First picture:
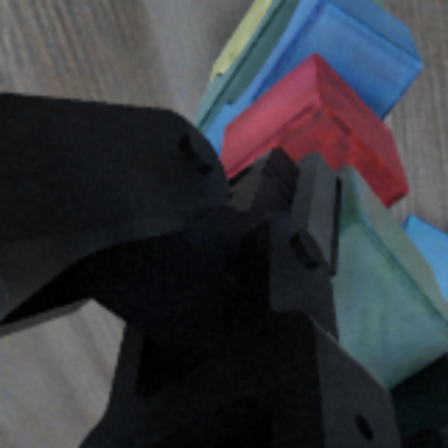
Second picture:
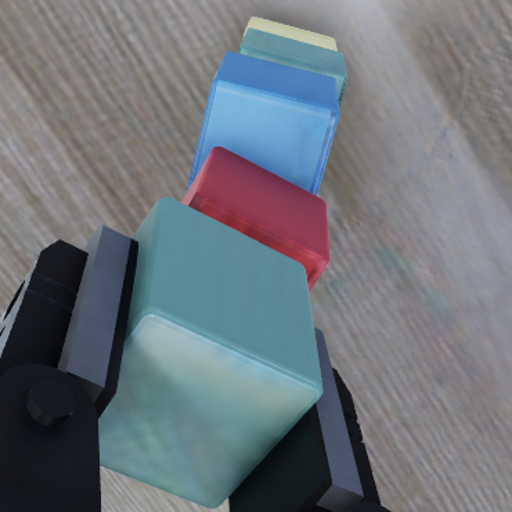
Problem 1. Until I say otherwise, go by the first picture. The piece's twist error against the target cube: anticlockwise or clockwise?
The twist error is clockwise.
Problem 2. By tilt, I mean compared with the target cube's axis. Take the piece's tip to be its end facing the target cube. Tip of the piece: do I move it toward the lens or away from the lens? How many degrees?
Toward the lens, 11°
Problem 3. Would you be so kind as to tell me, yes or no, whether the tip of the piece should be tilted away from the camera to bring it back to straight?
No
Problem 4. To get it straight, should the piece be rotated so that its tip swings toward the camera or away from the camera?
Toward the camera
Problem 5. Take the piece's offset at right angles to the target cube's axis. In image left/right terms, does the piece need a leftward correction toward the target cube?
Yes
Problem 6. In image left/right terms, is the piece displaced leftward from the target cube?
No
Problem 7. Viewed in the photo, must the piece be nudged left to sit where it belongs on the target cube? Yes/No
Yes
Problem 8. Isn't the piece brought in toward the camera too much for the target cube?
No
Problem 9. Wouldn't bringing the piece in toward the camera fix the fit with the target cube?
Yes
